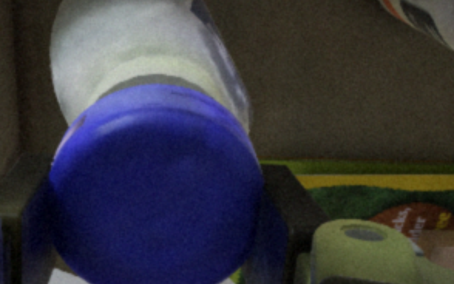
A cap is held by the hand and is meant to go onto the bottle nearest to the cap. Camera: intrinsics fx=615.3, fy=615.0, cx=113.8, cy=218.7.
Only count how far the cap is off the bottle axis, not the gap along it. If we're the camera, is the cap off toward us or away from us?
toward us
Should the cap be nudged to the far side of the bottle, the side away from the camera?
Yes
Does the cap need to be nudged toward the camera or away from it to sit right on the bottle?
Away from it
